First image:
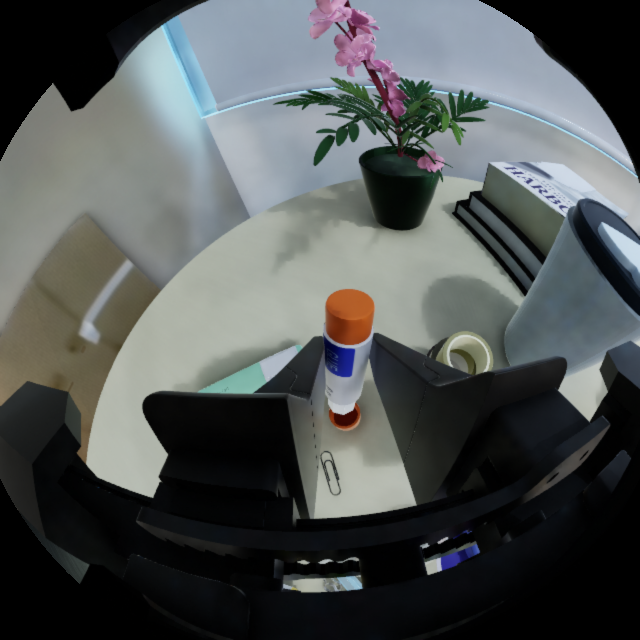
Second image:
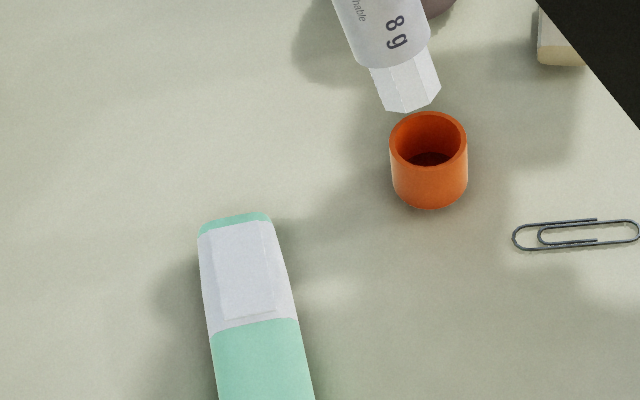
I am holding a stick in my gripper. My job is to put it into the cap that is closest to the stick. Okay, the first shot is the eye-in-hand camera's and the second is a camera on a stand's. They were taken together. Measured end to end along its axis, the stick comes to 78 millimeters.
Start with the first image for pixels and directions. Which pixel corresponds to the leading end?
[341, 402]
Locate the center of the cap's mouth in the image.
[344, 413]
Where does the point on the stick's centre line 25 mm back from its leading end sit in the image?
[344, 381]
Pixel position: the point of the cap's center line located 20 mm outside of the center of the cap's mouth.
[341, 408]
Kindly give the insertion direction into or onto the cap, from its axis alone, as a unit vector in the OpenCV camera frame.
[0.17, 0.50, 0.85]
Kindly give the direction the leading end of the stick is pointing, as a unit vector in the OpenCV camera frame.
[0.03, 0.72, 0.69]
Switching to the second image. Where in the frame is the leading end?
[410, 92]
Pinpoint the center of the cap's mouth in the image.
[427, 140]
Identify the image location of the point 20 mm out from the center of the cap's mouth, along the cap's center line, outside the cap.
[424, 92]
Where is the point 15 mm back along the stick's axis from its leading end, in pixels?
[393, 47]
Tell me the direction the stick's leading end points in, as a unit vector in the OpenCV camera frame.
[0.33, 0.70, 0.63]
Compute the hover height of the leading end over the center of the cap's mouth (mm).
19.4
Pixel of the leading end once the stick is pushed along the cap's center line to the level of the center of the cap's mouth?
[414, 138]
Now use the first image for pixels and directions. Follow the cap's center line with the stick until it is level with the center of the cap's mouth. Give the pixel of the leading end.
[344, 407]
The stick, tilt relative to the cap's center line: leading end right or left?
left
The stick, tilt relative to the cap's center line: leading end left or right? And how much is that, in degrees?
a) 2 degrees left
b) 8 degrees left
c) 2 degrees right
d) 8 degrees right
b
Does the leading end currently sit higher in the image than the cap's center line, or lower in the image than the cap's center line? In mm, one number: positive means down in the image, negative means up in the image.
-3.8
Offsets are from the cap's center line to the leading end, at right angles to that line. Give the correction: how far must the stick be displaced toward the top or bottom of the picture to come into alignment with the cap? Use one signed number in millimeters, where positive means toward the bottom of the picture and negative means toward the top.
+3.8 mm
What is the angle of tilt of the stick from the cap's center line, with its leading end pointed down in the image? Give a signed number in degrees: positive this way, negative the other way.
15
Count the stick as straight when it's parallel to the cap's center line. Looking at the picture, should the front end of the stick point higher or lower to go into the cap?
higher
